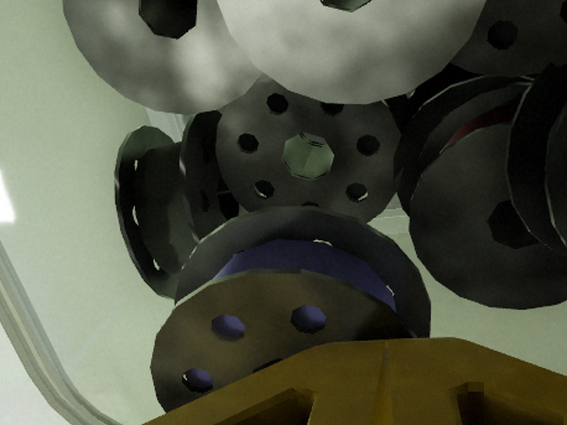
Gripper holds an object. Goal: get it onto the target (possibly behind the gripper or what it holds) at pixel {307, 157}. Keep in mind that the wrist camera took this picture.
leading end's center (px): (300, 316)
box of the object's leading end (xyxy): [177, 206, 430, 408]
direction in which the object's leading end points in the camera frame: [0.18, -0.63, 0.76]
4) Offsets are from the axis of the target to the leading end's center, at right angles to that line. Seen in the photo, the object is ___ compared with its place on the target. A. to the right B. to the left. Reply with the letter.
A
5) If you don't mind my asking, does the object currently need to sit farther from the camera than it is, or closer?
farther
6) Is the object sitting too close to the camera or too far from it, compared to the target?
Too close
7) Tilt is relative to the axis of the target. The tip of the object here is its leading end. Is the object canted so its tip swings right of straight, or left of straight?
Left
